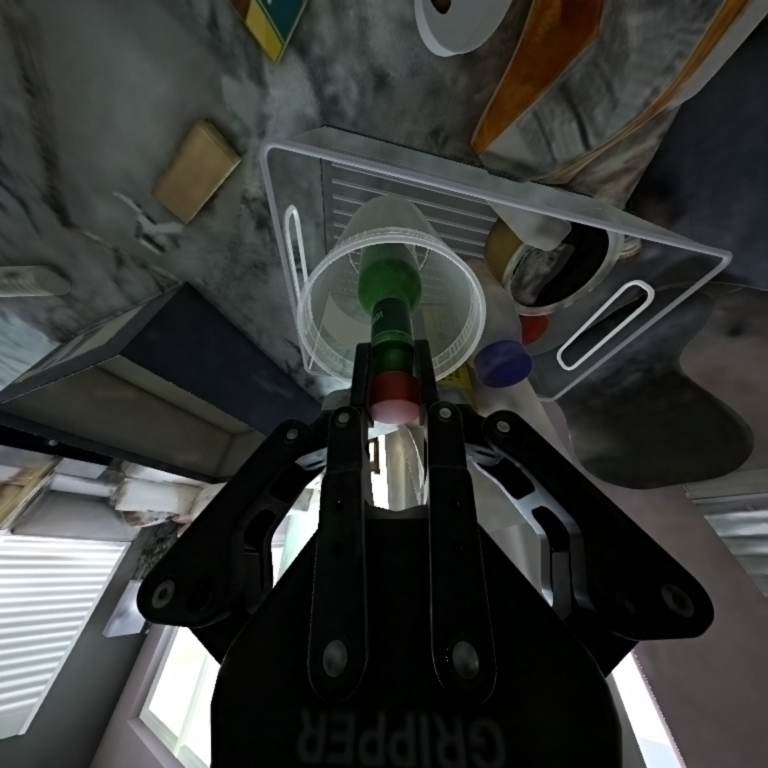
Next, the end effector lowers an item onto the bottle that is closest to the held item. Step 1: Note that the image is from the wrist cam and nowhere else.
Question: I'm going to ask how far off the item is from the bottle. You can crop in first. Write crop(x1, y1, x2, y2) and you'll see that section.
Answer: crop(350, 320, 450, 420)
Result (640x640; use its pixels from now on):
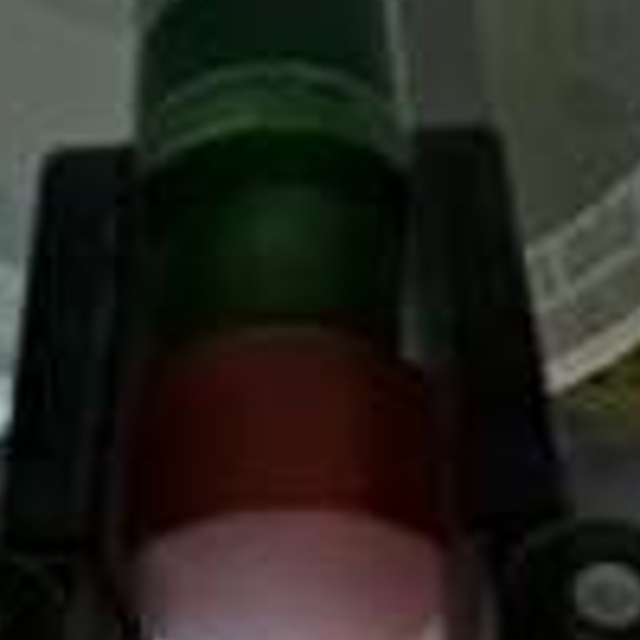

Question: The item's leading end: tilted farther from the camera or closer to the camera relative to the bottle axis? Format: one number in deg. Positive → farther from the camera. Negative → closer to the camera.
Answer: -2

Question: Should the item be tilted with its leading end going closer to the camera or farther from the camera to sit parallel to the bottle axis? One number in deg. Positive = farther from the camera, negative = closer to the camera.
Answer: 2

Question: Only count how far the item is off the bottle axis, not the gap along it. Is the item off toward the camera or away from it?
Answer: toward
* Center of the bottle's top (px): (279, 399)
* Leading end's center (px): (281, 424)
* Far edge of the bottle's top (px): (281, 476)
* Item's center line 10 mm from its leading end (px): (285, 540)
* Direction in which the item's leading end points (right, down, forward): [0.00, -0.80, 0.60]
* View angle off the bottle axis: 51°
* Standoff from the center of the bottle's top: 5.4 mm
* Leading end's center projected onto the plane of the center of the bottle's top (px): (279, 368)
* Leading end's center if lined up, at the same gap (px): (281, 455)
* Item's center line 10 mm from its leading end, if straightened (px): (285, 537)
